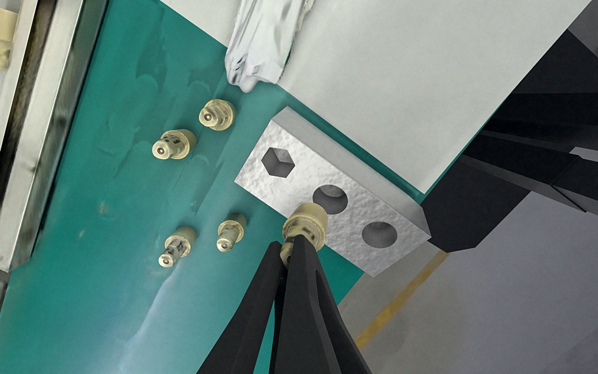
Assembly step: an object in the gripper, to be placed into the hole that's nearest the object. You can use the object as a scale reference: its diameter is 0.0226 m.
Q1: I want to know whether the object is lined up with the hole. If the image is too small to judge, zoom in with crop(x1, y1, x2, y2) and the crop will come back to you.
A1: crop(260, 130, 380, 250)
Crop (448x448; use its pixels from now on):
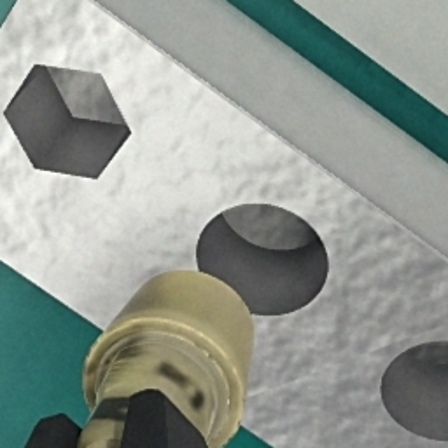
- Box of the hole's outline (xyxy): [196, 203, 328, 316]
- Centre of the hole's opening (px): x=261, y=261
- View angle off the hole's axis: 33°

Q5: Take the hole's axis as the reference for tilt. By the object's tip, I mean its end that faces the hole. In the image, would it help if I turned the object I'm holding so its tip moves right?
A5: No

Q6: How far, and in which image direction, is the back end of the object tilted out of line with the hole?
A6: 3° to the left
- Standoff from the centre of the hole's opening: 32.9 mm

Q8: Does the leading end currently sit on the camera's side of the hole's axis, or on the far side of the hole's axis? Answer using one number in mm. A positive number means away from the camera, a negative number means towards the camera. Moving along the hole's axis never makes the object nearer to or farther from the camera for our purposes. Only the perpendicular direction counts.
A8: -5.8

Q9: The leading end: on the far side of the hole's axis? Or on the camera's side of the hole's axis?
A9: Camera's side
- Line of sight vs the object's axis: 30°

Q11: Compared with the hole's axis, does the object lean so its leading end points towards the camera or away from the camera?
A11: Away

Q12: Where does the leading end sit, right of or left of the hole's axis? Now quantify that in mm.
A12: Left, 8.3 mm

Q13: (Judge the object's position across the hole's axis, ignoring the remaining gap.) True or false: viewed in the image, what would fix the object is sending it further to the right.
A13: True
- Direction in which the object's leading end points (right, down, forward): [0.24, -0.34, 0.91]
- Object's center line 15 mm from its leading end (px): x=168, y=376
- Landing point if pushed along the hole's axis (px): x=224, y=222
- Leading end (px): x=190, y=328
